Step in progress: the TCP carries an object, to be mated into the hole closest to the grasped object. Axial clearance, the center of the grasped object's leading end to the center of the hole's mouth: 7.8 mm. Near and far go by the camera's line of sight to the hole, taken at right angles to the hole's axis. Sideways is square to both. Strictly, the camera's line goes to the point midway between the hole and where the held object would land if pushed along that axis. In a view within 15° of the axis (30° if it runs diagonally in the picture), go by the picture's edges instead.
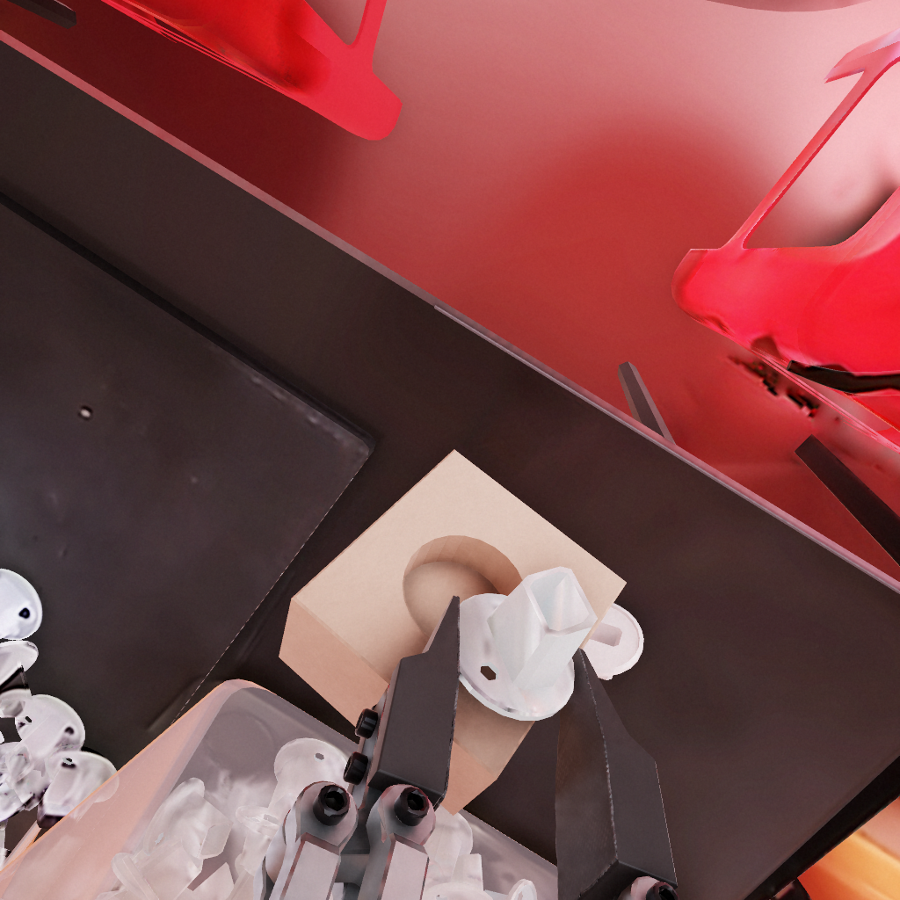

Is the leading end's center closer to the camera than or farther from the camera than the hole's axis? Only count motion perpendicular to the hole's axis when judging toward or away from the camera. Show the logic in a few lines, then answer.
Leading end at (508, 656), hole at (466, 591)
Gap along the axis ≈ 7.8 mm
Pushed straight in, it lands at (498, 668)
Its miss has a component of 41.9 px closer to the camera
Scale that way ≈ 3.42 px/mm
Offset = 41.9 / 3.42 = 12.3 mm
=> Closer
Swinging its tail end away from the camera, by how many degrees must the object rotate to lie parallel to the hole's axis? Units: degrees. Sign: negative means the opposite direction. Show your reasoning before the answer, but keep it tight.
If it were straight, the object would be seen about 30° from end-on
It's seen about 45° from end-on
Its tail end leans 45 - 30 = 15° farther from the camera, so its leading end points closer to the camera
=> -15
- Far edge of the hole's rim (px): (498, 549)
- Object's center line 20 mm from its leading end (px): (548, 606)
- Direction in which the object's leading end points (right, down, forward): [-0.40, 0.72, 0.57]
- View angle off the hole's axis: 32°
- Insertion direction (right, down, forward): [-0.26, 0.61, 0.75]
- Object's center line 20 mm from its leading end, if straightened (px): (538, 620)
